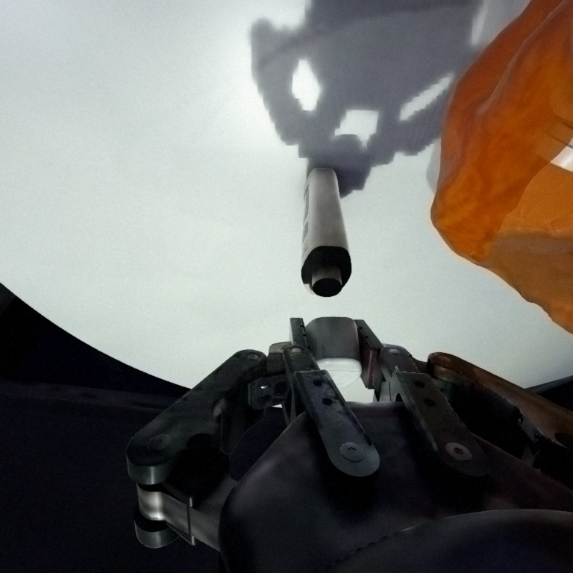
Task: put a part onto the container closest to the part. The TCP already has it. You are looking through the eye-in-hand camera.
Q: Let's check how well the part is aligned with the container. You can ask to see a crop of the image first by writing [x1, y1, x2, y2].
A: [260, 260, 440, 440]
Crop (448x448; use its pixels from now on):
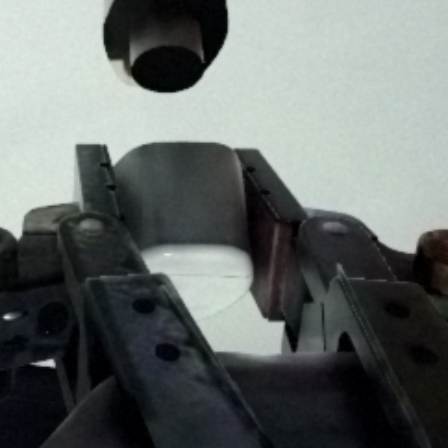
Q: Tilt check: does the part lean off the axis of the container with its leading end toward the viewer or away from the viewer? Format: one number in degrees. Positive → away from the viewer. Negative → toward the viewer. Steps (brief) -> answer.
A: If it were straight, the part would be seen about 59° from end-on
It's seen about 65° from end-on
Its tail end leans 65 - 59 = 6° away from the viewer, so its leading end points toward the viewer
Final answer: -6
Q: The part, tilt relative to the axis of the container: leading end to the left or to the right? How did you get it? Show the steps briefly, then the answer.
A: Leading end at (169, 190)
20 mm back along its center line: (178, 278)
If it were straight, that would be at (174, 274)
The difference has a component of 3.4 px to the right
At about 4.85 px/mm, that's 3.4 / 4.85 = 0.7 mm
Its tail end leans asin(0.7 / 20) = 2° that way, so its leading end points to the left
Final answer: left
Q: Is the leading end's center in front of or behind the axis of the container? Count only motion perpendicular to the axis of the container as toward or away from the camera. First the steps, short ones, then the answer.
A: Leading end at (169, 190), container at (167, 70)
Gap along the axis ≈ 30.6 mm
Pushed straight on, it lands at (162, 85)
Its miss has a component of 14.6 px away from the viewer
Scale that way ≈ 2.55 px/mm
Offset = 14.6 / 2.55 = 5.7 mm
Final answer: behind
